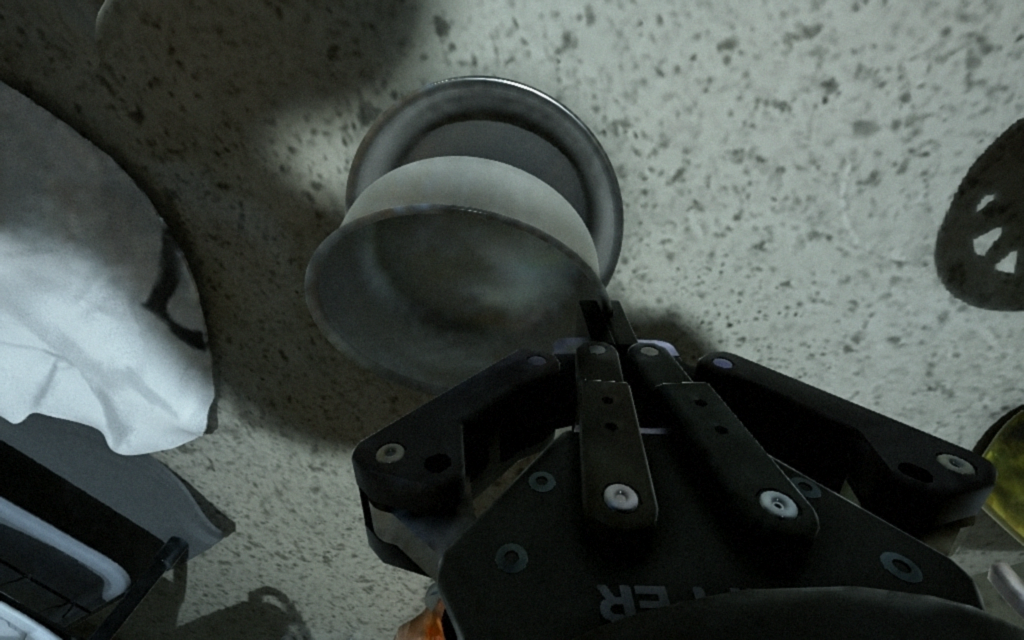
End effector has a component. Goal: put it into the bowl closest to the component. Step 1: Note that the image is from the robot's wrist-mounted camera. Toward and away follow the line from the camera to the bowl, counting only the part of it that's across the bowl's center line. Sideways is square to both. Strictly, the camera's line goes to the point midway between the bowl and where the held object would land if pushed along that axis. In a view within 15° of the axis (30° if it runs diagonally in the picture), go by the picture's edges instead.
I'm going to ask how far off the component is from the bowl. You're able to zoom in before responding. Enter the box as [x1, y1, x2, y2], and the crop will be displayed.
[270, 10, 740, 480]
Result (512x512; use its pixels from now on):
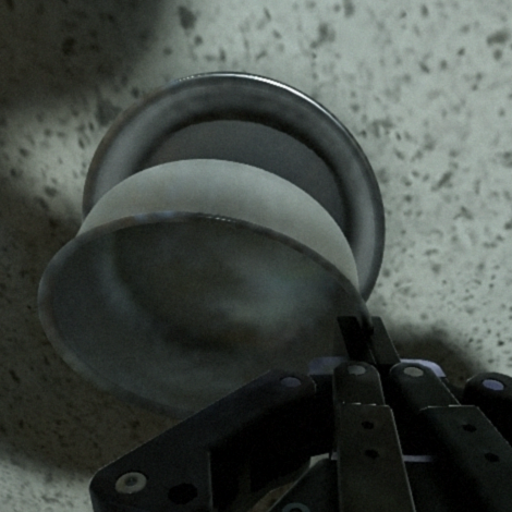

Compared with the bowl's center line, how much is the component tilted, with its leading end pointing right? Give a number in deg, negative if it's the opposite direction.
-10

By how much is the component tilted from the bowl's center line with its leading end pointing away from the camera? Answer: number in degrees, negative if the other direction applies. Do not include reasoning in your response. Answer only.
-20

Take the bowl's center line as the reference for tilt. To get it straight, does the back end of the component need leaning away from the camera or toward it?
Toward the camera

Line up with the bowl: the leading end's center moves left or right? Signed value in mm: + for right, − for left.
-0.6

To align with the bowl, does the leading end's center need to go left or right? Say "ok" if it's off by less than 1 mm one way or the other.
ok

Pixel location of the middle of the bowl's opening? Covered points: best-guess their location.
(230, 245)

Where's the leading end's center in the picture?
(222, 264)

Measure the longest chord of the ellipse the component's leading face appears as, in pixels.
235 px

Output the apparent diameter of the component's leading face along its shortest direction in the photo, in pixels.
173 px

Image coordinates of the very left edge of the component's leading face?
(107, 223)

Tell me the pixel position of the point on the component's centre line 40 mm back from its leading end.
(208, 344)

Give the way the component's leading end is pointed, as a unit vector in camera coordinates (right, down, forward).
[0.07, -0.78, 0.62]

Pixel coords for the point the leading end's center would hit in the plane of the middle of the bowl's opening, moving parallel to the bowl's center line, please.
(231, 245)

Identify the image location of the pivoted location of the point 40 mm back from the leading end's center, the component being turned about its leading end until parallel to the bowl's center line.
(202, 307)
